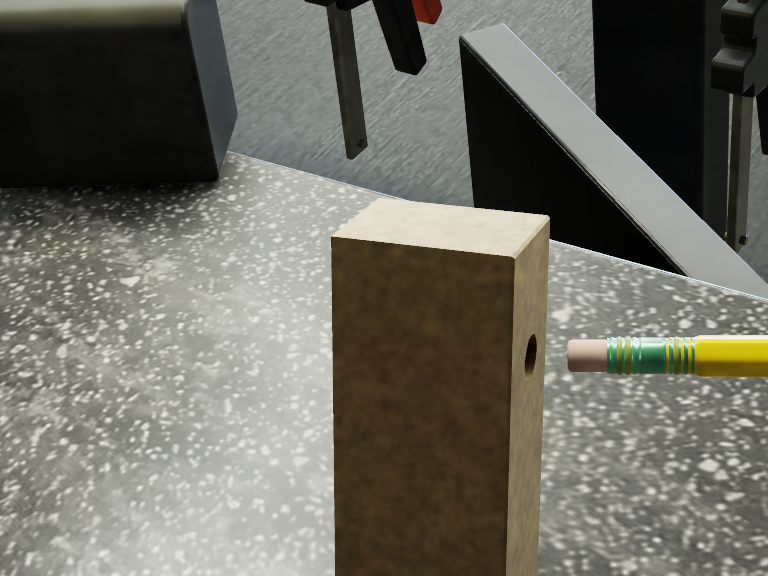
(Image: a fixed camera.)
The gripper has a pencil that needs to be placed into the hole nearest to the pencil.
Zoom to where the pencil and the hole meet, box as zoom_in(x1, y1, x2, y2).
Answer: zoom_in(450, 230, 730, 510)
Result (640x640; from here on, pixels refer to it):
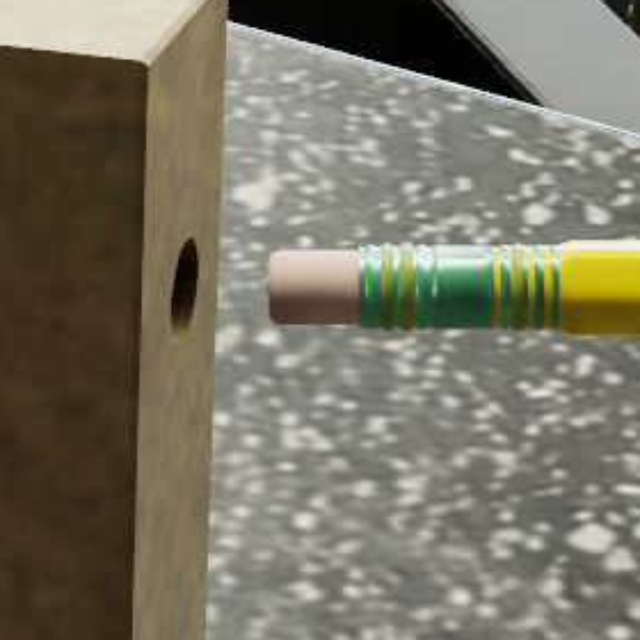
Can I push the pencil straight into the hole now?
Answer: Not yet. Swing the pencil's rear end 7.5° down in the image and 10.0° toward the camera, pivoting on its leading end. Move the pencil 1 mm down in the image and 3 mm away from the camera. Then guide it straight in.
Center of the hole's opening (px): x=184, y=290
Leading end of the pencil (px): x=269, y=287
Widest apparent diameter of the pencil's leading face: 74 px
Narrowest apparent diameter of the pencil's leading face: 2 px
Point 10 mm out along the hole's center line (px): x=299, y=305
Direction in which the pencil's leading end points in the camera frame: [-0.99, 0.01, 0.14]
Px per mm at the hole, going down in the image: 11.7
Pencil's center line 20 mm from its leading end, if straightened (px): x=506, y=319
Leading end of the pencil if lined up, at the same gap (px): x=275, y=302
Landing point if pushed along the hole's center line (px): x=177, y=275
